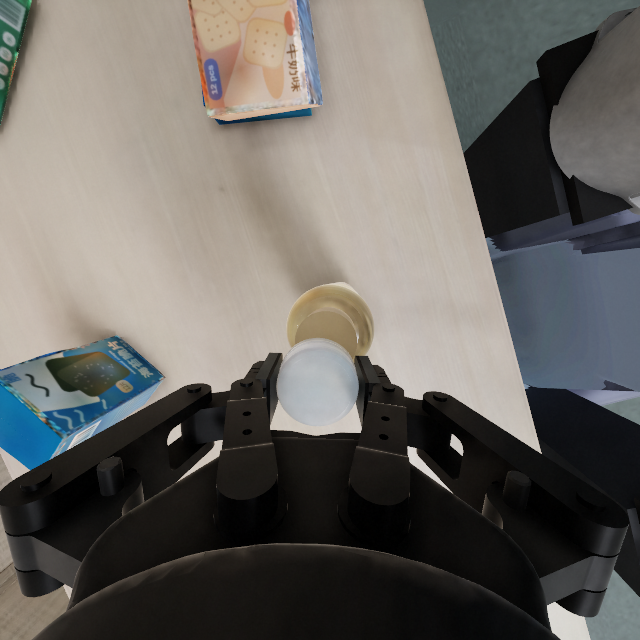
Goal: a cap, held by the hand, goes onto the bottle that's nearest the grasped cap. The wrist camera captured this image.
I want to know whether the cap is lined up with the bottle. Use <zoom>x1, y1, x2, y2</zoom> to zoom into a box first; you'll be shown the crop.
<zoom>200, 250, 390, 440</zoom>
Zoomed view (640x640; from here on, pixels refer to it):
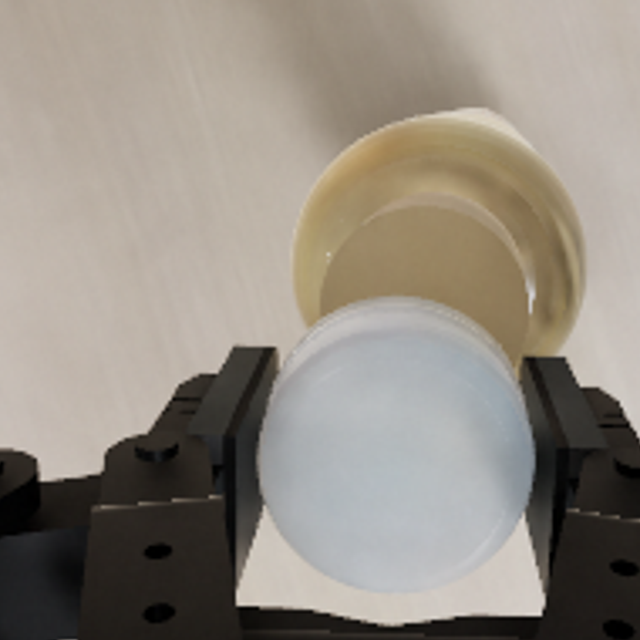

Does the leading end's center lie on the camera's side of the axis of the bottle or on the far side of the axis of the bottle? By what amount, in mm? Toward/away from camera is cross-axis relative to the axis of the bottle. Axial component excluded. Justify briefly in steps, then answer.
Leading end at (396, 420), bottle at (423, 310)
Gap along the axis ≈ 8.1 mm
Pushed straight on, it lands at (401, 404)
Its miss has a component of 95.9 px away from the camera
Scale that way ≈ 5.76 px/mm
Offset = 95.9 / 5.76 = 16.6 mm
Answer: Far side, 16.6 mm

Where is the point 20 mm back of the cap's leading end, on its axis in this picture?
(395, 468)

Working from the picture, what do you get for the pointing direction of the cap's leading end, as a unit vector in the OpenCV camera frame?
[0.00, -0.15, 0.99]
